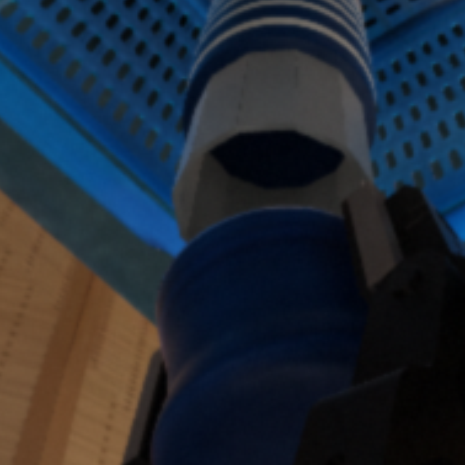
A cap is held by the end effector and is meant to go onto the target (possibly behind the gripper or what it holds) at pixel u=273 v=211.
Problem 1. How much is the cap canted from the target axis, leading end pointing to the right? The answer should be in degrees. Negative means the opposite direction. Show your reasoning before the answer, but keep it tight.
Leading end at [276, 308]
20 mm back along its center line: [293, 382]
If it were straight, that would be at [272, 389]
The difference has a component of 19.8 px to the right
At about 5.72 px/mm, that's 19.8 / 5.72 = 3.5 mm
Its rear end leans asin(3.5 / 20) = 10° that way, so its leading end points to the left
Final answer: -10

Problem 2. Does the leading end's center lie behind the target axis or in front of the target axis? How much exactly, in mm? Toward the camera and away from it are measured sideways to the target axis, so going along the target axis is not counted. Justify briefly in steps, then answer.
Leading end at [276, 308], target at [273, 211]
Gap along the axis ≈ 13.9 mm
Pushed straight on, it lands at [278, 261]
Its miss has a component of 49.3 px away from the viewer
Scale that way ≈ 3.8 px/mm
Offset = 49.3 / 3.8 = 13.0 mm
Final answer: Behind, 13.0 mm

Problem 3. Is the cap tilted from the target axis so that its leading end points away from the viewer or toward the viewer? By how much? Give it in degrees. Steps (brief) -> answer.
If it were straight, the cap would be seen about 45° from end-on
It's seen about 41° from end-on
Its rear end leans 45 - 41 = 4° toward the viewer, so its leading end points away from the viewer
Final answer: Away, 4°

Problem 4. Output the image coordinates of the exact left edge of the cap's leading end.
[156, 316]

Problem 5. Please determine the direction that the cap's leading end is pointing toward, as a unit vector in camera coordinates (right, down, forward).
[-0.17, -0.70, 0.70]

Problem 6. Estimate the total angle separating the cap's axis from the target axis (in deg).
11°
